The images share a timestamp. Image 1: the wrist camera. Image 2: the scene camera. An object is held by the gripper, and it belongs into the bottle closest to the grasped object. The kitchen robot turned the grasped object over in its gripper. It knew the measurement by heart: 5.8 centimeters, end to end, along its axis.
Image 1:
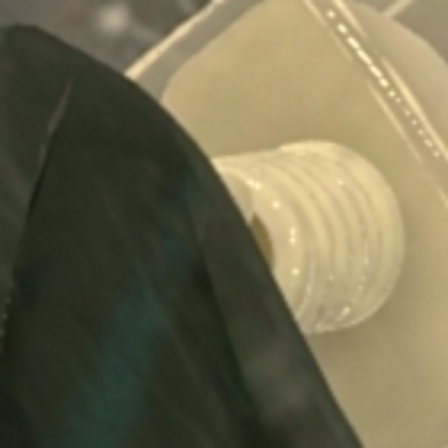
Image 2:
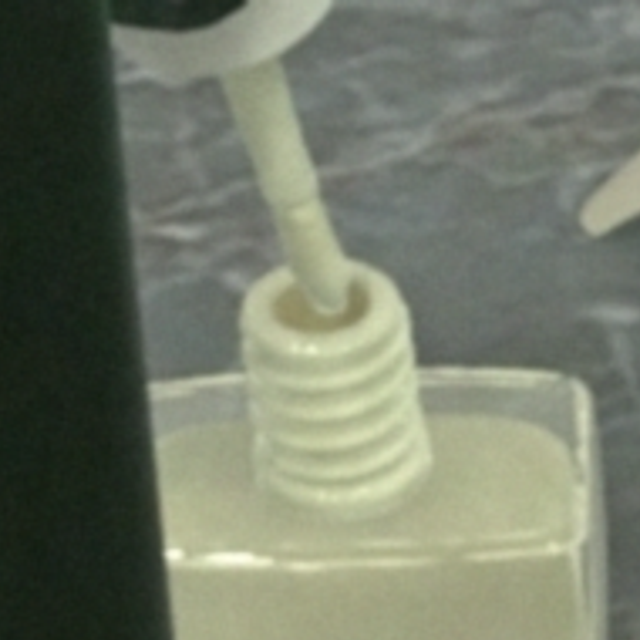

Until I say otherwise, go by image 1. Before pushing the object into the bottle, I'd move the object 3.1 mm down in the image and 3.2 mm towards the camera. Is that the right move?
No. That move goes the wrong way. Tilt the object's back end 9° up in the image and 5° away from the camera, pivoting on its leading end. Move the object 3.1 mm down in the image and 3.2 mm away from the camera. Then guide it straight in.

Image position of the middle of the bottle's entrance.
(223, 255)

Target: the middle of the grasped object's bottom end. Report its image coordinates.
(240, 201)

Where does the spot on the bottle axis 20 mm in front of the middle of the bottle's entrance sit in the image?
(65, 277)

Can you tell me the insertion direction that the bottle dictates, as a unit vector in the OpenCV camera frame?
[0.45, -0.07, 0.89]

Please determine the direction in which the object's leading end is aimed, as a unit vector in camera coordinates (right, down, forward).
[0.36, -0.21, 0.91]

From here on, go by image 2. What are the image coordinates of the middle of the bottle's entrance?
(320, 303)

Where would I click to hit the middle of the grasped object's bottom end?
(330, 304)

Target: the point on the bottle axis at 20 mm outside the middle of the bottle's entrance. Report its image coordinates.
(294, 79)

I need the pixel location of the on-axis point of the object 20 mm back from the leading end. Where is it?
(254, 82)

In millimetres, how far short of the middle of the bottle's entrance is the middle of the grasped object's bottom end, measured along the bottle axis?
3.7 mm

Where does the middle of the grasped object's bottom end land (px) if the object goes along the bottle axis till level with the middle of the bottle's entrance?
(335, 344)

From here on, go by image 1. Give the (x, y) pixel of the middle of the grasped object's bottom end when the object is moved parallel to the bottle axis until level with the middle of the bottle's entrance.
(266, 199)
